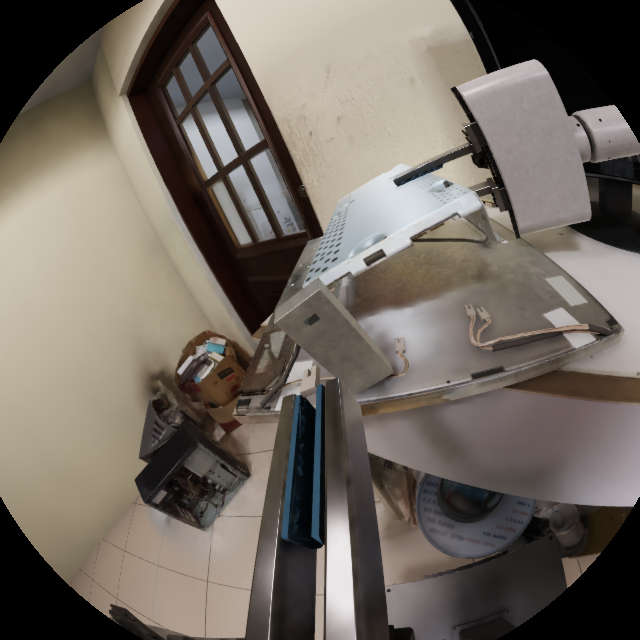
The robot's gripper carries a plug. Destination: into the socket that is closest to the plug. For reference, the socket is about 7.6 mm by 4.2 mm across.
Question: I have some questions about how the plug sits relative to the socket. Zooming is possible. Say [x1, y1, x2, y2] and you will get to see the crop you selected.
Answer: [240, 300, 370, 430]
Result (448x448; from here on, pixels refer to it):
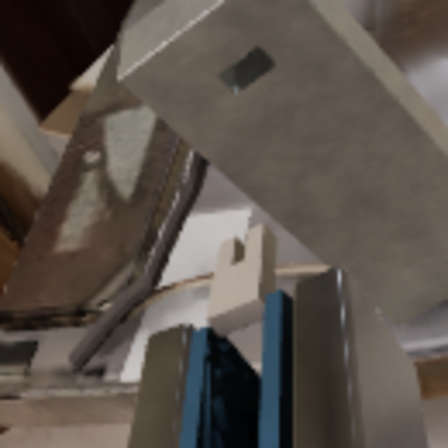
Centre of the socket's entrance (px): (247, 70)
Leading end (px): (248, 241)
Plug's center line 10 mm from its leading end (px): (241, 298)
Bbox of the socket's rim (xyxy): [216, 45, 277, 94]
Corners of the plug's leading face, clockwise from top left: (218, 242), (264, 221), (278, 240), (233, 261)
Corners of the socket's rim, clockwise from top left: (216, 76), (258, 45), (277, 65), (235, 94)
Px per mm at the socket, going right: 7.3
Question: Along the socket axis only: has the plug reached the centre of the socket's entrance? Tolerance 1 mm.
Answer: No
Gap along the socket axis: 28.0 mm
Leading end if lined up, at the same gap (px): (256, 207)
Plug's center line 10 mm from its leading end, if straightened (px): (252, 306)
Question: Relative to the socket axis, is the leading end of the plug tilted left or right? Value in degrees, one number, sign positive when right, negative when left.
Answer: 6
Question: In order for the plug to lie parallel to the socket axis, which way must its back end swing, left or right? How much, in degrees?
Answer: Right, 6 degrees
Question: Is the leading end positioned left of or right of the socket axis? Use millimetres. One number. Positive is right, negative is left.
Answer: -1.1
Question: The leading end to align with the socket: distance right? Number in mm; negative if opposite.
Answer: 1.1
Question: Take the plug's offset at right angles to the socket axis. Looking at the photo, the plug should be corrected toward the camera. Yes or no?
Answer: Yes
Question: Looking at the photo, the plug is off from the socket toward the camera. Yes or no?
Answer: No
